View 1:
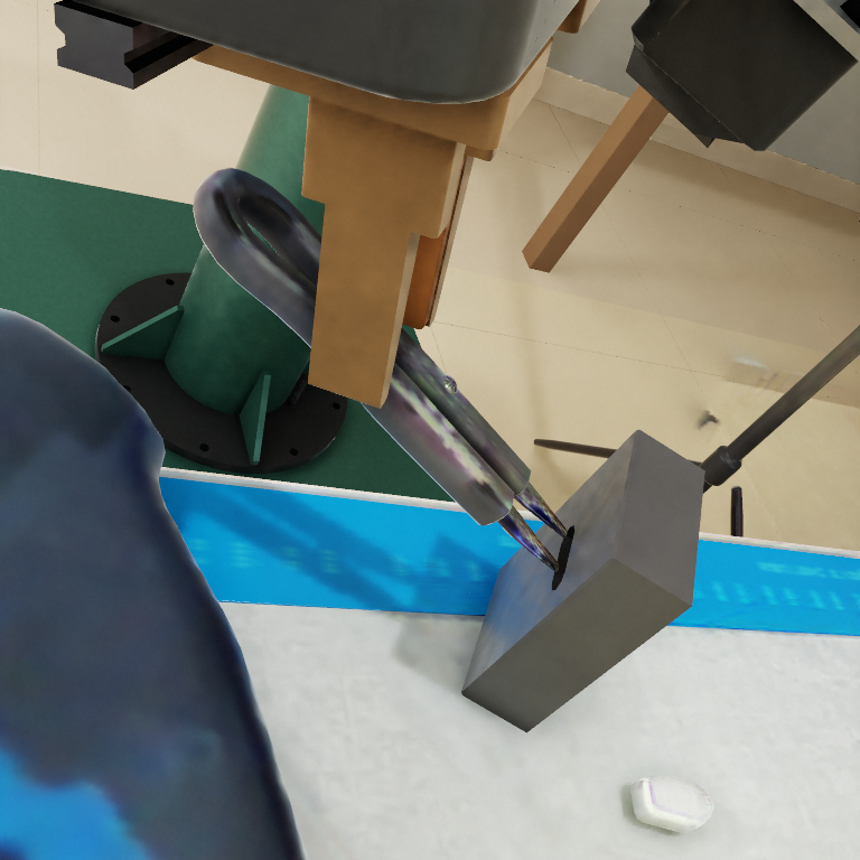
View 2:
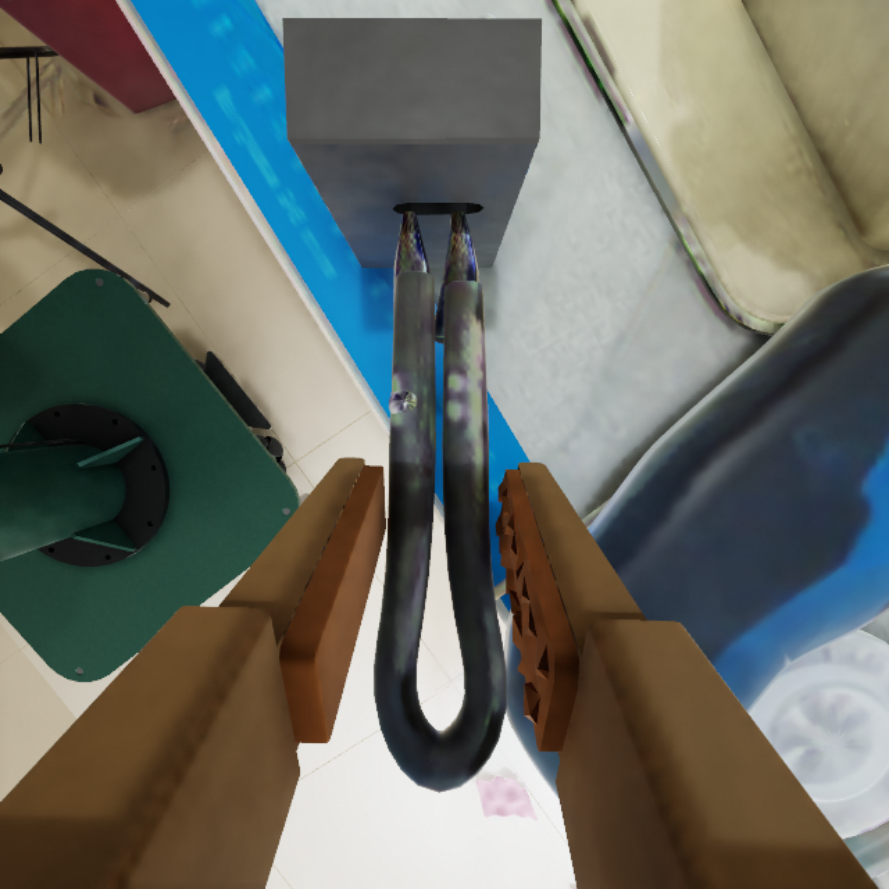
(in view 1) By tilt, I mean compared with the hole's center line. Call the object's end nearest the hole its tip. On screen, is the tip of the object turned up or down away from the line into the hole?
down
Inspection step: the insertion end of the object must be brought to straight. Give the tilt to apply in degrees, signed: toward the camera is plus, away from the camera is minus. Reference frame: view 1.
13°
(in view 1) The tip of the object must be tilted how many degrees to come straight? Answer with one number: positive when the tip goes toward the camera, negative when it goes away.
+13°
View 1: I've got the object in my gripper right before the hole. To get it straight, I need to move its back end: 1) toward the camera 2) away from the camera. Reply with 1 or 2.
2
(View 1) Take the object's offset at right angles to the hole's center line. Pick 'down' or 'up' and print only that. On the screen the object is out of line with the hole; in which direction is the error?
up
